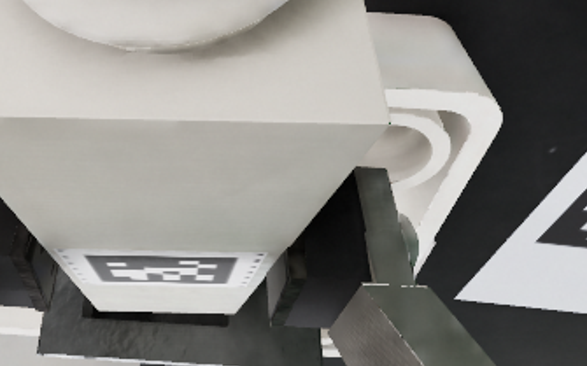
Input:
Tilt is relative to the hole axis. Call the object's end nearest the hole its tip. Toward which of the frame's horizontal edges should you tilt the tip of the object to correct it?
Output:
Toward the top edge

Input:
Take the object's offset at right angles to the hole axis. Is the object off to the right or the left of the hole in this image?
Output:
The right

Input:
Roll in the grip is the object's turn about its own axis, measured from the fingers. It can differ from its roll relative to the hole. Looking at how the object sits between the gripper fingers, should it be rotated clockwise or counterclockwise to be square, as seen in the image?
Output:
Clockwise

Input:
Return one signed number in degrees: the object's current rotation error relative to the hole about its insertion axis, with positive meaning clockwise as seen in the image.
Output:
-2
